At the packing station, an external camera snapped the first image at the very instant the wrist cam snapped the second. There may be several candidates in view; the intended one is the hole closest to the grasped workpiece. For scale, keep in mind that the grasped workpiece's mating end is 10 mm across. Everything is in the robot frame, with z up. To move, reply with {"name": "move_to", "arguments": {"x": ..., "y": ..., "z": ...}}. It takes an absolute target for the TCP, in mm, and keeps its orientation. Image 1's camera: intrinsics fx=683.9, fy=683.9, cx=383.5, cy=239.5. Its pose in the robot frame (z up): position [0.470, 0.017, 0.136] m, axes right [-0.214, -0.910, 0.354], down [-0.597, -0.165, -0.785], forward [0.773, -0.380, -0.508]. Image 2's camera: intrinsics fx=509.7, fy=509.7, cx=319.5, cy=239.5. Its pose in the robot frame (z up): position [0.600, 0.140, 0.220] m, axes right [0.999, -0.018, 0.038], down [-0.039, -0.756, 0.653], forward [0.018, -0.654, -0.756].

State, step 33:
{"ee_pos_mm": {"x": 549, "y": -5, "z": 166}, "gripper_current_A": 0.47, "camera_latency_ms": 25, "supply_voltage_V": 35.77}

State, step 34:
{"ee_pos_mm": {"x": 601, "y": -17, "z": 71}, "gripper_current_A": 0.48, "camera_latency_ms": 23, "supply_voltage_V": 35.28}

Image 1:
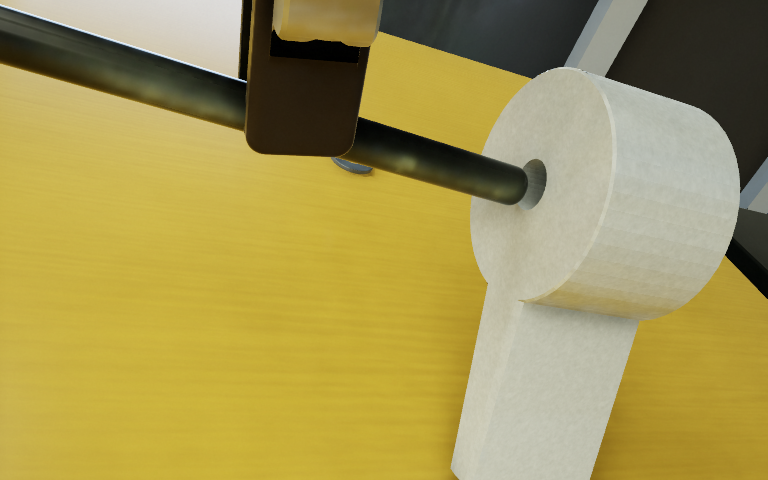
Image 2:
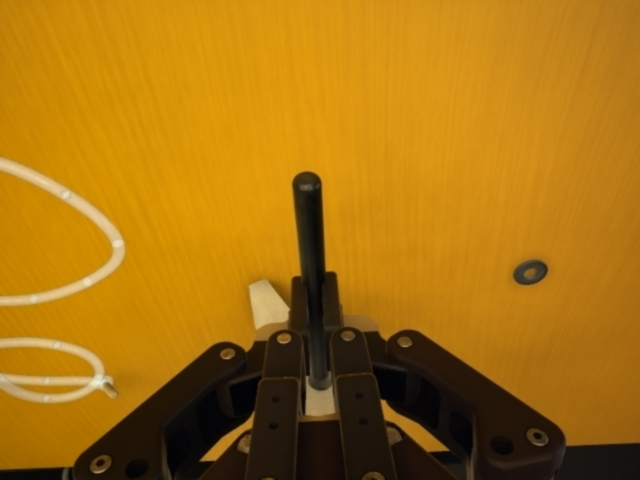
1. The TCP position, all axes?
{"x": 601, "y": -17, "z": 71}
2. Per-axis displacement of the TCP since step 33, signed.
{"x": 52, "y": -12, "z": -95}
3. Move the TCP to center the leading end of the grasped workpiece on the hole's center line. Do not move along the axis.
{"name": "move_to", "arguments": {"x": 601, "y": -17, "z": 73}}
